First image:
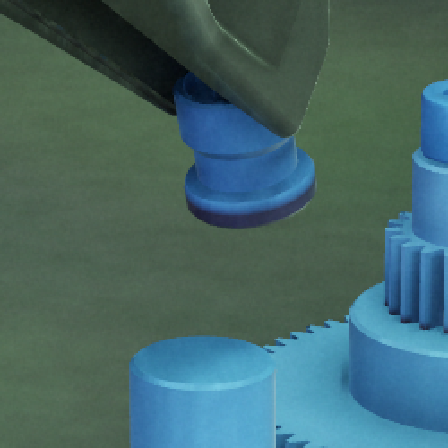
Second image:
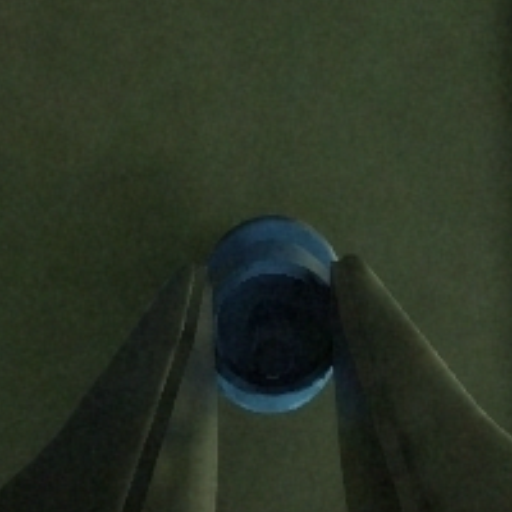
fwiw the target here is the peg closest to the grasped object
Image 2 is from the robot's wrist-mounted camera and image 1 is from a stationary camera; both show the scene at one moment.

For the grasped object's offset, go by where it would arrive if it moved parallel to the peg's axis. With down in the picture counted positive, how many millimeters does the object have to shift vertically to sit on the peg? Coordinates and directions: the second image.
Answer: 8.7 mm

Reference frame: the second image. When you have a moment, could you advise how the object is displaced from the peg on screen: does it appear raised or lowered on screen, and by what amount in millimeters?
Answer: Raised, 8.7 mm

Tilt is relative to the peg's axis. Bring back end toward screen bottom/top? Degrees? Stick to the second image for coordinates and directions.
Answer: Toward screen top, 13°

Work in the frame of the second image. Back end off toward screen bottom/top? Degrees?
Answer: Toward screen bottom, 13°
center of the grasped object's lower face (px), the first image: (252, 197)
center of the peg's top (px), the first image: (202, 359)
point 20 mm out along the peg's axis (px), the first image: (202, 186)
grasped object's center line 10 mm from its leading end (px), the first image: (239, 117)
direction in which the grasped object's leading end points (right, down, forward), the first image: [0.18, 0.87, 0.46]
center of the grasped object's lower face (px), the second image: (272, 280)
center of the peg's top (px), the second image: (270, 344)
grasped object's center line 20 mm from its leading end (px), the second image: (273, 350)
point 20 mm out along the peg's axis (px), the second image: (272, 371)
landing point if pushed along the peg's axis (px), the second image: (270, 269)
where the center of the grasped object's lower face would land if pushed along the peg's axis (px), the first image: (252, 338)
